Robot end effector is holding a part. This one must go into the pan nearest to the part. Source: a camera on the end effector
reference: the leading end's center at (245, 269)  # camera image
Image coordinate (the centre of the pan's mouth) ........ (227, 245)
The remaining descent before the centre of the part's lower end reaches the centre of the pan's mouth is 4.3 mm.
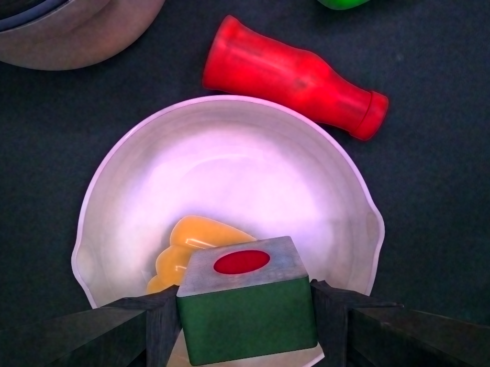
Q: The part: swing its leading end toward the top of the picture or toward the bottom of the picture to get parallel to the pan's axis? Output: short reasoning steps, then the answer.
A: Leading end at (245, 269)
30 mm back along its center line: (247, 310)
If it were straight, that would be at (245, 299)
The difference has a component of 10.7 px toward the bottom of the picture
At about 3.35 px/mm, that's 10.7 / 3.35 = 3.2 mm
Its tail end leans asin(3.2 / 30) = 6° that way, so its leading end points toward the top of the picture
=> Down
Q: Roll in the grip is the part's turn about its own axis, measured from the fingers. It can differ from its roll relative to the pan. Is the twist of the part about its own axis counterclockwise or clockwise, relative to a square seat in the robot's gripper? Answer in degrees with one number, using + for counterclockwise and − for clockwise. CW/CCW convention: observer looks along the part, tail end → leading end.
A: +10
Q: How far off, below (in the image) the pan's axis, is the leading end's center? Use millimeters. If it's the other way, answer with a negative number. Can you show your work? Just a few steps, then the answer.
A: Leading end at (245, 269), pan at (227, 245)
Gap along the axis ≈ 4.3 mm
Pushed straight in, it lands at (245, 265)
Its miss has a component of 20.5 px toward the bottom of the picture
Scale that way ≈ 2.53 px/mm
Offset = 20.5 / 2.53 = 8.1 mm
=> +8.1
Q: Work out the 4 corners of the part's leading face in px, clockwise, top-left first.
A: (193, 250), (289, 235), (297, 287), (202, 302)
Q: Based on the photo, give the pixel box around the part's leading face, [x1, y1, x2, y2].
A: [193, 235, 297, 302]
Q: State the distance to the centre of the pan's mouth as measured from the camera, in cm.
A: 13.8 cm
